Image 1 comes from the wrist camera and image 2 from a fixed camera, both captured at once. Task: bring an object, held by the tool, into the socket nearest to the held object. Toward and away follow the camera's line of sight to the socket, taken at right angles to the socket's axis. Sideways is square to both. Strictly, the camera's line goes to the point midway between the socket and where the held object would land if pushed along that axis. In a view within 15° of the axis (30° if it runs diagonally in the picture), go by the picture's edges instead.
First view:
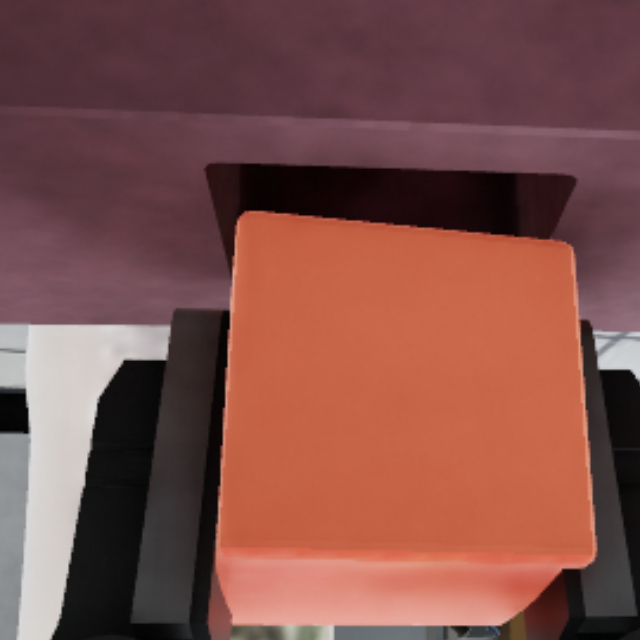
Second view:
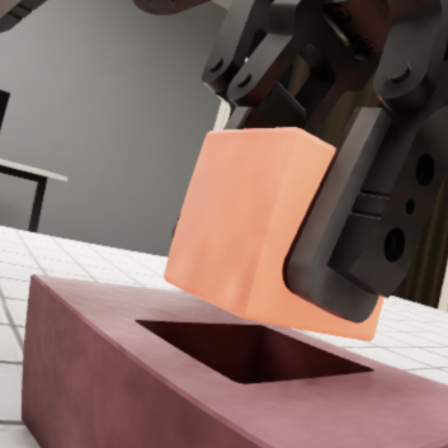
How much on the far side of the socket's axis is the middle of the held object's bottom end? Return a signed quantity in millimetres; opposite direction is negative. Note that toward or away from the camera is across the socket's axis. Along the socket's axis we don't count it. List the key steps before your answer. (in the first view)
The first view: leading end at (386, 299), socket at (387, 244)
The second view: leading end at (264, 312), socket at (253, 347)
Let g be the gap along the axis, d the offset away from the first view's camera, and s the offset to the right in the first view
s ≈ -0.2 mm
In the first view it looks 6.4 mm out along the axis: 0.92 g + 0.4 d = 6.4
In the second view it looks 1.2 mm across the axis (right is positive): -0.7 d + 0.71 s = 1.2
Solving: g = 7.8 mm, d = -1.9 mm
So: -1.9
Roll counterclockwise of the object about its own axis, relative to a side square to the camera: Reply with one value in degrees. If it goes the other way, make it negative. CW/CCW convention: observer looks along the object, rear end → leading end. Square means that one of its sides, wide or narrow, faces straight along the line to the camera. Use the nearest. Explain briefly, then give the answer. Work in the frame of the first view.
Across its leading end, its midline runs from (231, 286) to (530, 310)
Square to the camera, that would run from (233, 297) to (535, 300)
So it's rolled about 9° clockwise
So: -9
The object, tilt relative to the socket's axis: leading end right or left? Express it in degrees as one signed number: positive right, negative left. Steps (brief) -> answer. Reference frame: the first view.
Leading end at (386, 299)
30 mm back along its center line: (386, 550)
If it were straight, that would be at (388, 556)
The difference has a component of 2.1 px left
At about 9.3 px/mm, that's 2.1 / 9.3 = 0.2 mm
Its rear end leans asin(0.2 / 30) = 0° that way
So: 0
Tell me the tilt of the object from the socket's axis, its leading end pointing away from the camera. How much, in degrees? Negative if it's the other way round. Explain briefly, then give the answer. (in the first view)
If it were straight, the object would be seen about 69° from end-on
It's seen about 63° from end-on
Its rear end leans 69 - 63 = 6° closer to the camera, so its leading end points farther from the camera
So: +6
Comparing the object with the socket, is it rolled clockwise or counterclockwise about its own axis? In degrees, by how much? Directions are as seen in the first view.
Clockwise, 7 degrees
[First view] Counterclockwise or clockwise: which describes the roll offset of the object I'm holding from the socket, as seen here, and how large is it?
Clockwise, 7°.
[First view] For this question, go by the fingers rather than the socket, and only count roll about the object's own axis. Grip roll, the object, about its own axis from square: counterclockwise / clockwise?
Clockwise
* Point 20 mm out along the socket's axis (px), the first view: (388, 403)
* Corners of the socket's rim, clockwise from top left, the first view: (202, 161), (580, 174), (520, 303), (236, 298)
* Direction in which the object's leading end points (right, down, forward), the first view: [-0.04, -0.92, 0.38]
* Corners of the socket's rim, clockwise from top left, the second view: (131, 319), (261, 324), (377, 370), (239, 384)
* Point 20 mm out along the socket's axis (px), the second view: (269, 256)
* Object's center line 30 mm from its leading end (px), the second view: (301, 179)
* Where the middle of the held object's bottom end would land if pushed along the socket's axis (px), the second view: (258, 347)
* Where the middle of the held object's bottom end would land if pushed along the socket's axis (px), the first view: (385, 237)
